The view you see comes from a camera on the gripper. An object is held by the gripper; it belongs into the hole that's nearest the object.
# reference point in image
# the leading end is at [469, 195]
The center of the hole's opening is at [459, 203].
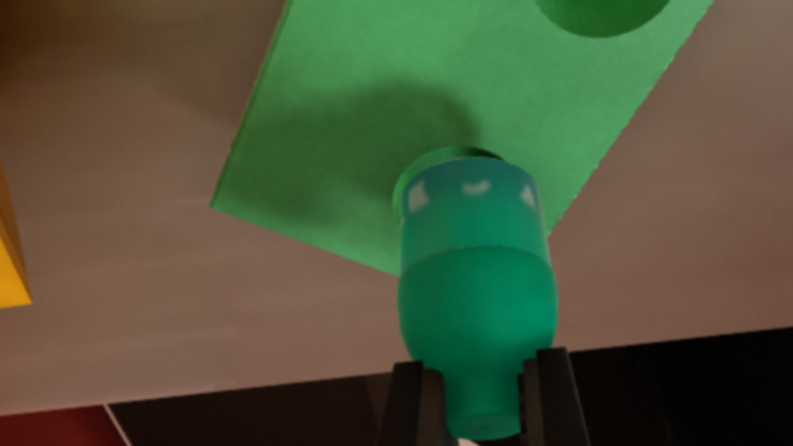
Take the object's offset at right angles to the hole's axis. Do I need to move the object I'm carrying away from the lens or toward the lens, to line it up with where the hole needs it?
I need to move it away from the lens.
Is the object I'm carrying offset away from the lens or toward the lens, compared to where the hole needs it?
It's offset toward the lens.
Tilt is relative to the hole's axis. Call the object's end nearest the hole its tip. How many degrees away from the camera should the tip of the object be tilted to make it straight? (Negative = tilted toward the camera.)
22°
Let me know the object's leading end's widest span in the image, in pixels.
139 px
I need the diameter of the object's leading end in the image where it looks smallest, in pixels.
77 px
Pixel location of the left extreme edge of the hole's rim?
[392, 205]
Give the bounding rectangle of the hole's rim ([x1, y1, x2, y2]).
[392, 146, 526, 256]
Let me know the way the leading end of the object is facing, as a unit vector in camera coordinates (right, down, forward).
[-0.06, -0.88, 0.48]
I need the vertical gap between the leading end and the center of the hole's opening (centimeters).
1.92 cm
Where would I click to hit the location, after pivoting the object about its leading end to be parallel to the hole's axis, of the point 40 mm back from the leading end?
[476, 365]
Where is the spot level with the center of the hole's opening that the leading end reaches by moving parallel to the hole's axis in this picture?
[467, 137]
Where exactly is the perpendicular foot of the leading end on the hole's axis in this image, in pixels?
[461, 264]
